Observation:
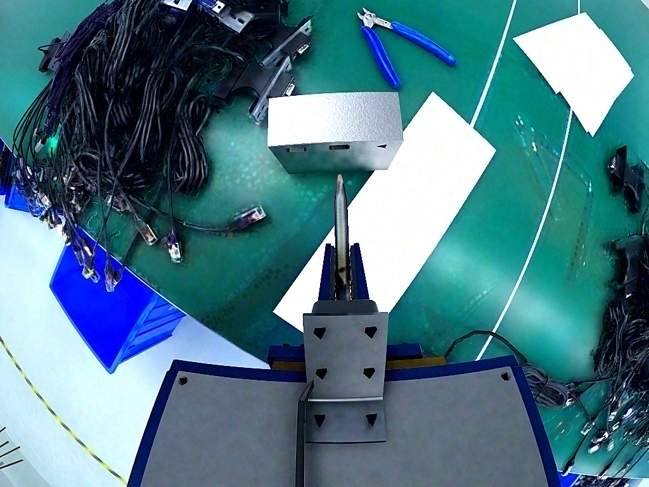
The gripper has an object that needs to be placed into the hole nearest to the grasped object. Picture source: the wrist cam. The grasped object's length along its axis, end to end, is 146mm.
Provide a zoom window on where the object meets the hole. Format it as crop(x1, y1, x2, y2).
crop(300, 130, 400, 230)
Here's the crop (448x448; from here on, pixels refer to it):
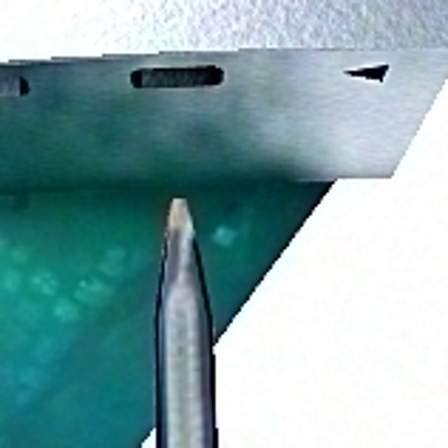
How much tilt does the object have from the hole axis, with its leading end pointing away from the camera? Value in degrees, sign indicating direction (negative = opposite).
0
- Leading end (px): (179,199)
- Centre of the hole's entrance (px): (176,77)
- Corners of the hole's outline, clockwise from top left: (128,69), (224,65), (222,85), (131,89)
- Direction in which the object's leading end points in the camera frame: [-0.03, -1.00, 0.02]
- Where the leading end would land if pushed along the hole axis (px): (173,74)
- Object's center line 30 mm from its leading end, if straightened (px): (186,381)
